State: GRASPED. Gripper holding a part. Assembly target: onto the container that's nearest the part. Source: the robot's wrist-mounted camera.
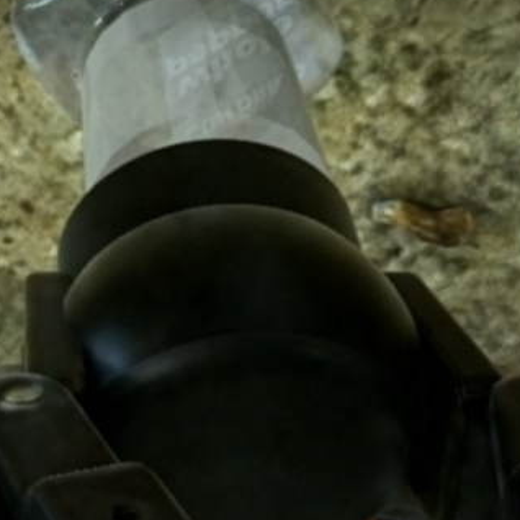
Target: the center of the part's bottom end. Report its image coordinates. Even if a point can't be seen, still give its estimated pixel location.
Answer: [204, 259]
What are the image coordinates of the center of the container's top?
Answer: [209, 213]
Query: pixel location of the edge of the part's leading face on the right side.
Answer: [355, 233]
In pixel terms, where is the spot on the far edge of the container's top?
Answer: [224, 301]
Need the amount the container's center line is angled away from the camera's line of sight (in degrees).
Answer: 40°
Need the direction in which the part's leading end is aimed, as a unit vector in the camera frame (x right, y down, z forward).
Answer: [0.01, -0.61, 0.79]
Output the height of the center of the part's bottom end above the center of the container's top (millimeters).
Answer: 13.5 mm
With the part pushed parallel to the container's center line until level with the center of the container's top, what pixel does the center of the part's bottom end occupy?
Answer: [195, 207]
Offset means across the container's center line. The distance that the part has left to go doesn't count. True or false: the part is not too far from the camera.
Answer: True
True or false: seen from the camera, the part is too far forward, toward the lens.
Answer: True
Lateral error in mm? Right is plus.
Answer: -2.0 mm
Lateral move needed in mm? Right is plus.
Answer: 2.0 mm
